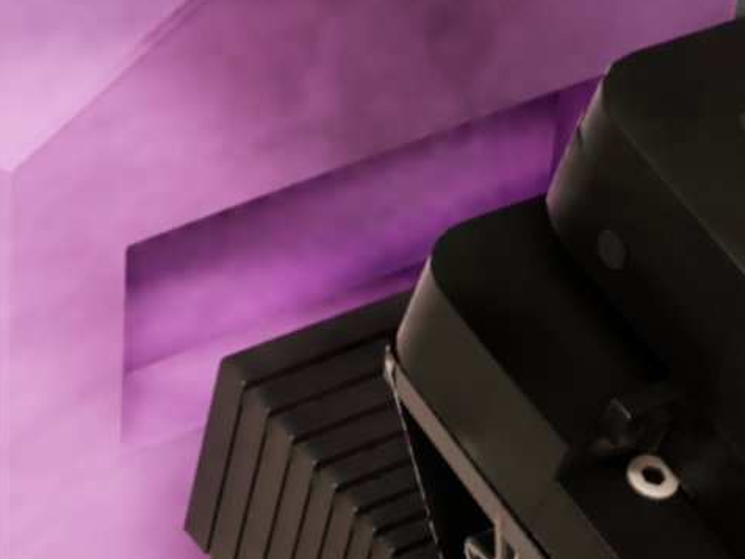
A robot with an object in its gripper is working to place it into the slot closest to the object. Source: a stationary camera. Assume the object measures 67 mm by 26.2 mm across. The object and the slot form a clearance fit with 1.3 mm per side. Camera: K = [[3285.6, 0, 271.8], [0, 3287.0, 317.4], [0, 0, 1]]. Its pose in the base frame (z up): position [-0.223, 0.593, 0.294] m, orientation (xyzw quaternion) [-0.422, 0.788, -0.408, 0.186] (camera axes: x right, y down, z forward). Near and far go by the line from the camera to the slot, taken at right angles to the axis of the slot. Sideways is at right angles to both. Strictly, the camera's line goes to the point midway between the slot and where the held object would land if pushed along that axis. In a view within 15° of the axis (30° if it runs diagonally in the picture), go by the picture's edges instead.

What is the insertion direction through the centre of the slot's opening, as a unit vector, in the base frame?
[1.00, 0.00, 0.00]

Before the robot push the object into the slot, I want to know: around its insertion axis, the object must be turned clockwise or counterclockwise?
Counterclockwise

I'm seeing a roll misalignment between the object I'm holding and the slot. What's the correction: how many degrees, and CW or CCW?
2° CCW

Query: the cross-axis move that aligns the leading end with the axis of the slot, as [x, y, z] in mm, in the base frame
[0.0, -2.6, 1.5]

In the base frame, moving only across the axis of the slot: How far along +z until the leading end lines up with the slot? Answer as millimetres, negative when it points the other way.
1.5

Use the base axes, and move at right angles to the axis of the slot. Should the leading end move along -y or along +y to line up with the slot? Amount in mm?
2.6 mm -y

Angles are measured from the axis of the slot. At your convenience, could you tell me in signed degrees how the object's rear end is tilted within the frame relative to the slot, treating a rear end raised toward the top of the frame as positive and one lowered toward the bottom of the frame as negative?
-5°

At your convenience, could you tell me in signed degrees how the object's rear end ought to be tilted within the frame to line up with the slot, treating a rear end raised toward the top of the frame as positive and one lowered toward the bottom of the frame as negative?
+5°

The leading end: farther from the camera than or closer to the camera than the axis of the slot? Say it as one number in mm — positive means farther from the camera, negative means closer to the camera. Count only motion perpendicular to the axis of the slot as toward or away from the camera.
-0.6

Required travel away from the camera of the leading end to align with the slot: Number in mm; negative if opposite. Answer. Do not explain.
0.6

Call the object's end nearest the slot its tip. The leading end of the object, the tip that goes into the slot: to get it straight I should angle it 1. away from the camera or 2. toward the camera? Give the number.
1

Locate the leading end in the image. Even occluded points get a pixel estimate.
(454, 348)

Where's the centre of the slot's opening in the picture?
(384, 254)

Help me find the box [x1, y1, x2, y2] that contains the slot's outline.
[119, 59, 638, 459]

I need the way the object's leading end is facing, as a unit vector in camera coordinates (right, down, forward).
[-0.57, -0.62, 0.54]

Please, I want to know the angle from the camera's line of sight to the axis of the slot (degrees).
51

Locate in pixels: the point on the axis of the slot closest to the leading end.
(474, 330)

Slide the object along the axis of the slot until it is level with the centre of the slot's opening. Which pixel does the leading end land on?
(365, 272)
